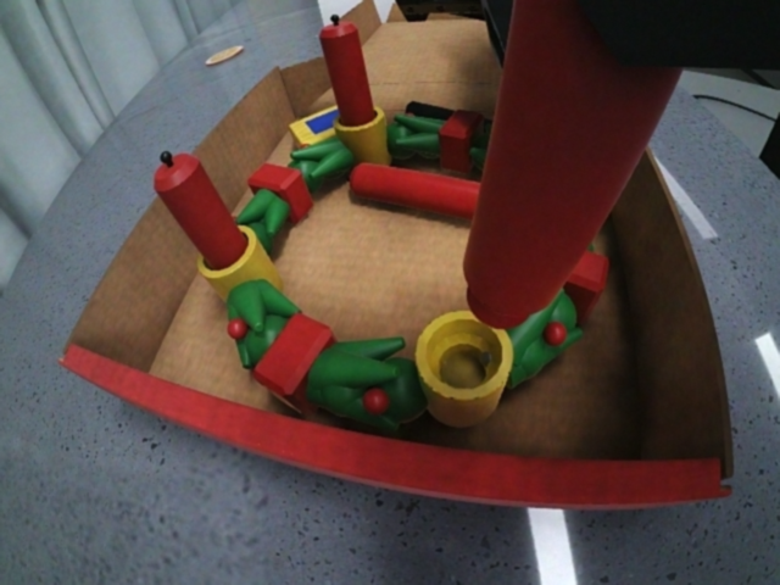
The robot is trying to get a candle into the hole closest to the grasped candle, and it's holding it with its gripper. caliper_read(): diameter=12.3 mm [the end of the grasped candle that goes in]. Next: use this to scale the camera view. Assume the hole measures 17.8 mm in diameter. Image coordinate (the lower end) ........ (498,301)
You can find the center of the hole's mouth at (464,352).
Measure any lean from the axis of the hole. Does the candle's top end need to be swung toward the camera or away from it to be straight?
The top end needs to be swung away from the camera.
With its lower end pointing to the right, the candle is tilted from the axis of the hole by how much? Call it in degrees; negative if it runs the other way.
-8
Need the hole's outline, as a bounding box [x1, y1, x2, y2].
[426, 319, 502, 388]
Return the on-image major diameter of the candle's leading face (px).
66
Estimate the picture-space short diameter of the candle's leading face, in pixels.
57
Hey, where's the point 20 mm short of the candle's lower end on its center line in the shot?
(529,230)
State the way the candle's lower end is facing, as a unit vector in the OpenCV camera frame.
[0.02, 0.50, 0.86]
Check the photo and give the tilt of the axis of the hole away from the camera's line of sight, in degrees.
25
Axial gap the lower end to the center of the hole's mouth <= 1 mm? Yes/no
no
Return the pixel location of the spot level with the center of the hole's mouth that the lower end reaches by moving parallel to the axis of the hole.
(487,359)
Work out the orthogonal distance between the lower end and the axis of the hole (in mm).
5.7
